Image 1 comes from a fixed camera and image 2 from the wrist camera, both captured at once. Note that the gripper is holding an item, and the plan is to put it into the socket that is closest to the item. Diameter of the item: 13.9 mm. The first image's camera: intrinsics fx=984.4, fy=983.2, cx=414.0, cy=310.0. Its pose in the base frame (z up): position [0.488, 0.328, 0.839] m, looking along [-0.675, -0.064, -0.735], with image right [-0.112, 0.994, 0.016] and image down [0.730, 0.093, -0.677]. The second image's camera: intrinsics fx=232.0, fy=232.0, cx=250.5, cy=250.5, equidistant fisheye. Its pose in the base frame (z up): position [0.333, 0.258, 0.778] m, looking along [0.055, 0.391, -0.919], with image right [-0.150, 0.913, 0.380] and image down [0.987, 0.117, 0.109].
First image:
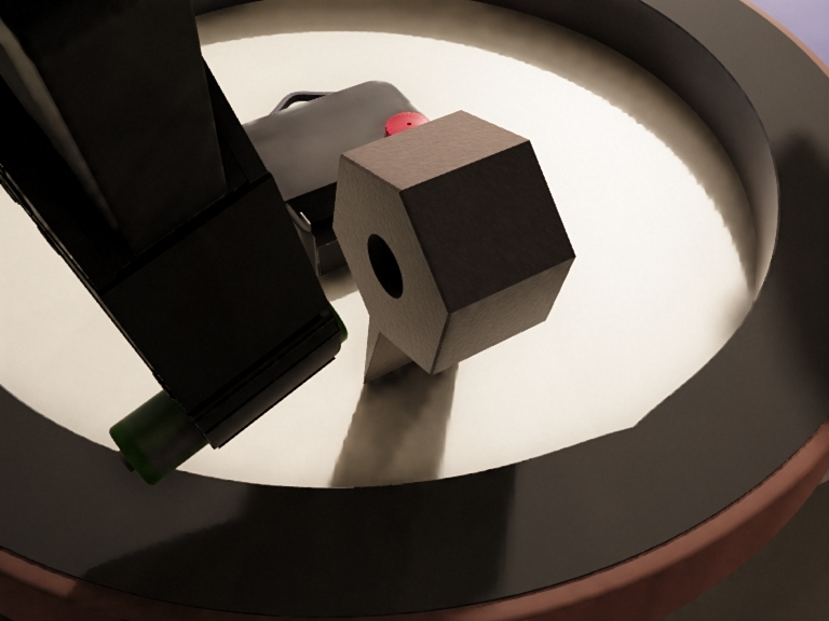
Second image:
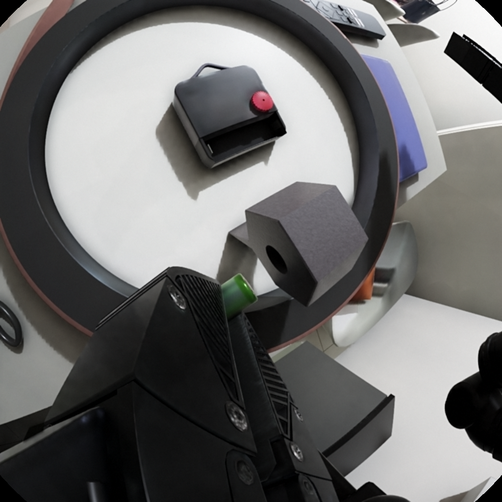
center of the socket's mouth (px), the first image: (384, 266)
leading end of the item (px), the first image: (329, 309)
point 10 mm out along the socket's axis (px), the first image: (343, 283)
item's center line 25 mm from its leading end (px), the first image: (230, 383)
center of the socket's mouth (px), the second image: (276, 260)
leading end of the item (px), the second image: (249, 285)
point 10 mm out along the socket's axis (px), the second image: (257, 272)
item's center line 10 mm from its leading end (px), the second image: (230, 298)
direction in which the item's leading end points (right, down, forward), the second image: [0.82, -0.57, 0.03]
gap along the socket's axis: 0.0153 m
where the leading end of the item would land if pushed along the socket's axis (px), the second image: (277, 266)
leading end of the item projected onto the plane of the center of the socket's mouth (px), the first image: (393, 282)

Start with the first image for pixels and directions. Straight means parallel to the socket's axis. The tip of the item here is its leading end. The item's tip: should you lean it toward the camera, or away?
away

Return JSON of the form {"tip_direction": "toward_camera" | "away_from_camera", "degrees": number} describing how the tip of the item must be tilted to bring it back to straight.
{"tip_direction": "away_from_camera", "degrees": 6}

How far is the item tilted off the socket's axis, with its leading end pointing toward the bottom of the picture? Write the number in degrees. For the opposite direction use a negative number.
-13

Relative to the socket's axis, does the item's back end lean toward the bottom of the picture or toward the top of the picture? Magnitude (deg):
13° down

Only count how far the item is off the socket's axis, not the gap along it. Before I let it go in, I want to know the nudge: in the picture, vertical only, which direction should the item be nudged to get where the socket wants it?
Up

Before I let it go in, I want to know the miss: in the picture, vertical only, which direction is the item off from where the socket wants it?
Down

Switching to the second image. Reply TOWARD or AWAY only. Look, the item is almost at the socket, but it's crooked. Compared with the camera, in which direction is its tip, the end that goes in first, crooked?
TOWARD

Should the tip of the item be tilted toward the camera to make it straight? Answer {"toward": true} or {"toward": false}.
{"toward": false}
